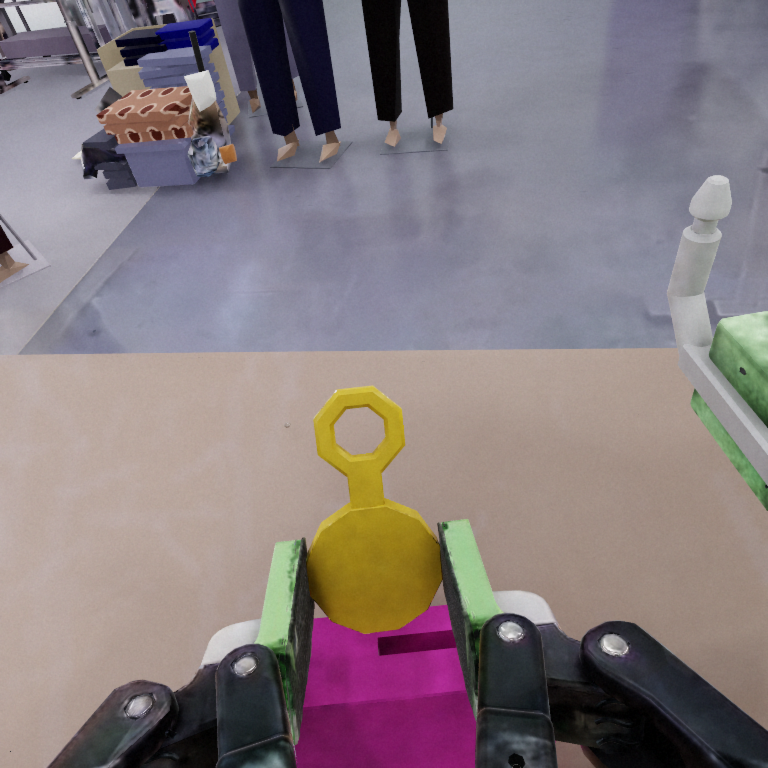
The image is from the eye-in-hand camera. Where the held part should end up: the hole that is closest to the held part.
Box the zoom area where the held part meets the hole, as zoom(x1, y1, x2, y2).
zoom(150, 368, 550, 768)
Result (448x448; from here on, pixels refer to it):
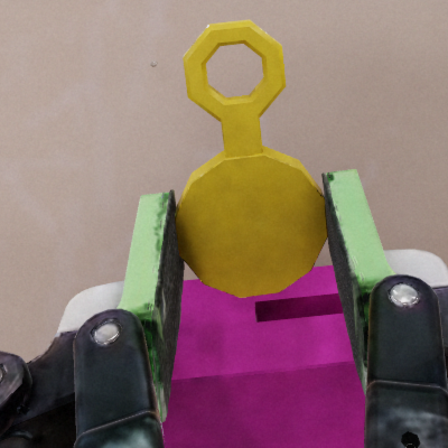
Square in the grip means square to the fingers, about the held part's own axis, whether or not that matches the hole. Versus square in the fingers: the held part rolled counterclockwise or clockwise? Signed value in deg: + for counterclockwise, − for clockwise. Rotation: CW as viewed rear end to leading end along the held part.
0.9
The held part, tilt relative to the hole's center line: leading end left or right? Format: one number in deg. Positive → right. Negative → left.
0.9
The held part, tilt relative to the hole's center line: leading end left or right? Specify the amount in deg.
Right, 0.9°
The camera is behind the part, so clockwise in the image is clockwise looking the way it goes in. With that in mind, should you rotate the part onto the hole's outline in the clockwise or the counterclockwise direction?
Rotate it in the clockwise direction.
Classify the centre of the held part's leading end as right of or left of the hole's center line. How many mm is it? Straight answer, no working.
Left, 16.7 mm
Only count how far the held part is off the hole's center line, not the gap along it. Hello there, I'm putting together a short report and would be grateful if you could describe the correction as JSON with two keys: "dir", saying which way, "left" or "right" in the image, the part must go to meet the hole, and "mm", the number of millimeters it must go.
{"dir": "right", "mm": 16.7}
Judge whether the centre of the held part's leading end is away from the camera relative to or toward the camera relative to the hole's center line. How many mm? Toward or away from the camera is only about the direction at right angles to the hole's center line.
Toward, 1.4 mm
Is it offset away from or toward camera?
Toward
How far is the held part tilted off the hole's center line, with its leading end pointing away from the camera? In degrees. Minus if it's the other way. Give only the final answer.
-10.3
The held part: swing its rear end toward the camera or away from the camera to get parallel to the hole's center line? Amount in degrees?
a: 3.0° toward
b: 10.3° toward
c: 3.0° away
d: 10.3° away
b
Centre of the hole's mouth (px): (327, 304)
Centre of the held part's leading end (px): (259, 288)
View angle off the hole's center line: 45.4°
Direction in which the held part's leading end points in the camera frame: [0.10, 0.98, 0.17]
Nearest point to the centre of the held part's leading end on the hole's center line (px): (325, 279)
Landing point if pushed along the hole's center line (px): (261, 313)
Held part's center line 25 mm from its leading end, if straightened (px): (250, 204)
